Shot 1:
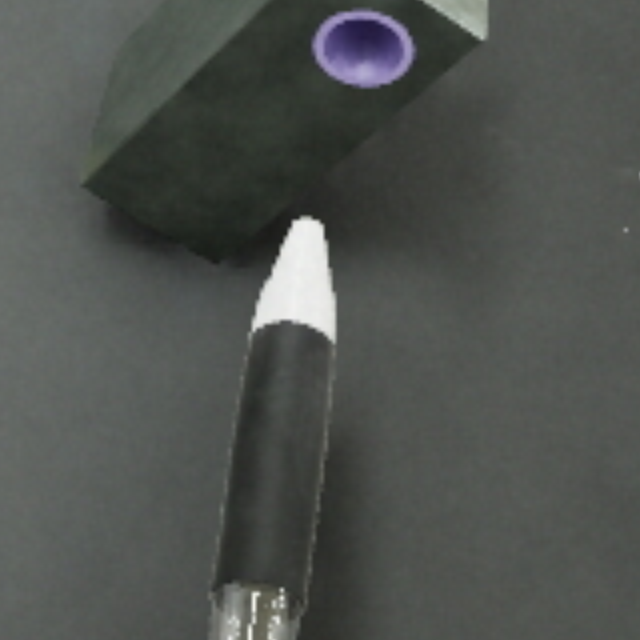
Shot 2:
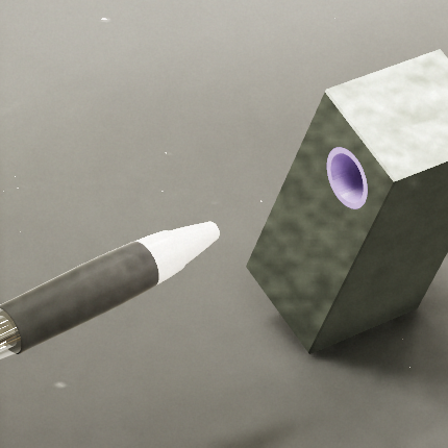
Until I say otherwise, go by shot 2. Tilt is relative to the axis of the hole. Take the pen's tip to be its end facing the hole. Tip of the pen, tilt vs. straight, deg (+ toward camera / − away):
2°

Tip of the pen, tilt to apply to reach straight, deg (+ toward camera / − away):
-2°

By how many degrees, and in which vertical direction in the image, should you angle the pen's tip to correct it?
5° down

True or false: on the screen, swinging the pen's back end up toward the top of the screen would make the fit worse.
False

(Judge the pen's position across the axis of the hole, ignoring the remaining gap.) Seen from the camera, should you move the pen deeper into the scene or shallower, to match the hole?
Shallower

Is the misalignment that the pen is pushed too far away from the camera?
Yes
